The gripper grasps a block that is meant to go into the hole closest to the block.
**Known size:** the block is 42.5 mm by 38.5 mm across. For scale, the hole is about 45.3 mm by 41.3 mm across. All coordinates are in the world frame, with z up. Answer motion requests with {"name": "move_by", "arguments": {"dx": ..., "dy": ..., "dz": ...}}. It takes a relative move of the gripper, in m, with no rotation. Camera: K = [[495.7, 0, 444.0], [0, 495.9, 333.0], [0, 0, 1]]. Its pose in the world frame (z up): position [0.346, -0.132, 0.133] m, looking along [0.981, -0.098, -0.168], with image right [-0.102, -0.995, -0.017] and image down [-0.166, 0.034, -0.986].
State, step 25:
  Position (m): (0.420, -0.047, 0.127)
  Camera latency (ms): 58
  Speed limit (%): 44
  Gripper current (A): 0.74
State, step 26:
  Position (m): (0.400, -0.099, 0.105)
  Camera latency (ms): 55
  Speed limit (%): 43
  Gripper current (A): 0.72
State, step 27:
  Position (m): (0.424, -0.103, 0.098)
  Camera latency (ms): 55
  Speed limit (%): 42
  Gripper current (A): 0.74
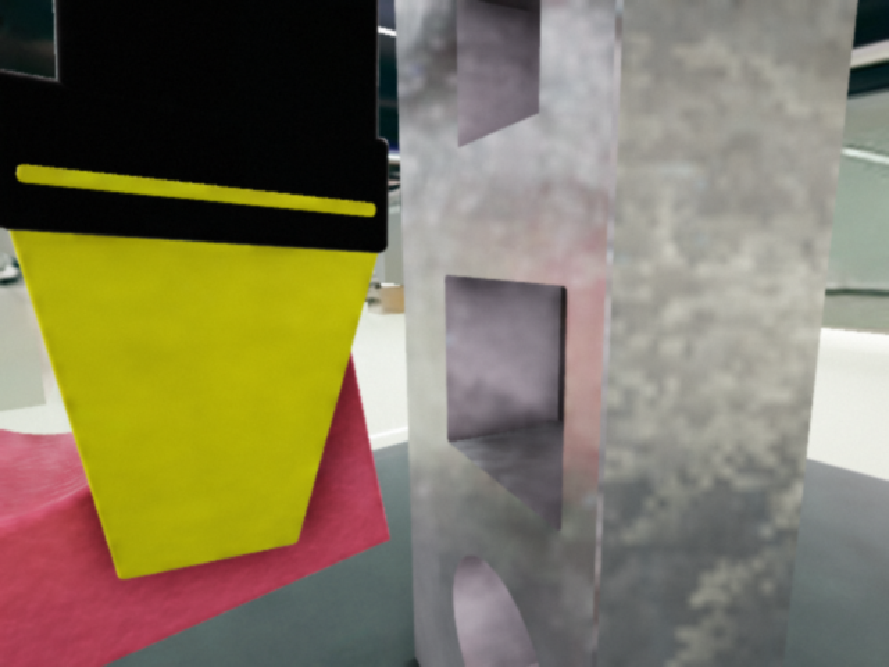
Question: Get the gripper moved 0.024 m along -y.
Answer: {"name": "move_by", "arguments": {"dx": 0.000, "dy": -0.024, "dz": 0.000}}
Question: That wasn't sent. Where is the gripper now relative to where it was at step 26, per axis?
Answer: (0.024, -0.004, -0.007)
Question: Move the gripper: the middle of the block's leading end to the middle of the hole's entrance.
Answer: {"name": "move_by", "arguments": {"dx": 0.010, "dy": -0.031, "dz": -0.003}}
